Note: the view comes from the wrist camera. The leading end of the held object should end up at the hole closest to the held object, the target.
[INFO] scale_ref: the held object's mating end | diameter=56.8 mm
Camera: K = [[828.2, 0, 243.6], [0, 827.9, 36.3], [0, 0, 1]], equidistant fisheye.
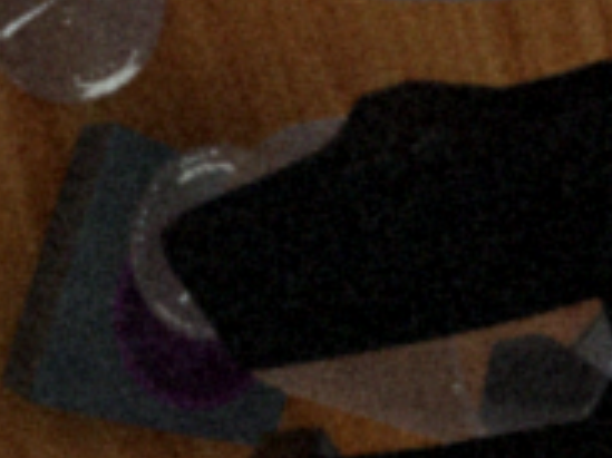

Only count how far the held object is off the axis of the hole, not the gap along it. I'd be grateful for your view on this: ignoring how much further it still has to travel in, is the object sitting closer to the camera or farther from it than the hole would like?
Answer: closer
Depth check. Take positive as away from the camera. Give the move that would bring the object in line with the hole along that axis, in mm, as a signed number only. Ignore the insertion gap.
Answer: +13.7
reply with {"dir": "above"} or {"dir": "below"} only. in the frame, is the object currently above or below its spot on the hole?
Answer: {"dir": "above"}
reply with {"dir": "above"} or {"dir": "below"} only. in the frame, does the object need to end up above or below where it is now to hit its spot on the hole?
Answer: {"dir": "below"}
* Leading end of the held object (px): (213, 241)
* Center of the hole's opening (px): (208, 306)
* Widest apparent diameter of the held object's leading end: 192 px
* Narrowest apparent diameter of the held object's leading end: 159 px
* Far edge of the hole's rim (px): (282, 317)
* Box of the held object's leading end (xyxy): [128, 145, 288, 336]
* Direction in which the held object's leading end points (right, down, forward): [-0.60, 0.11, 0.79]
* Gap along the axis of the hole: 1.51 cm
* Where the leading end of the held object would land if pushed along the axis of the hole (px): (184, 238)
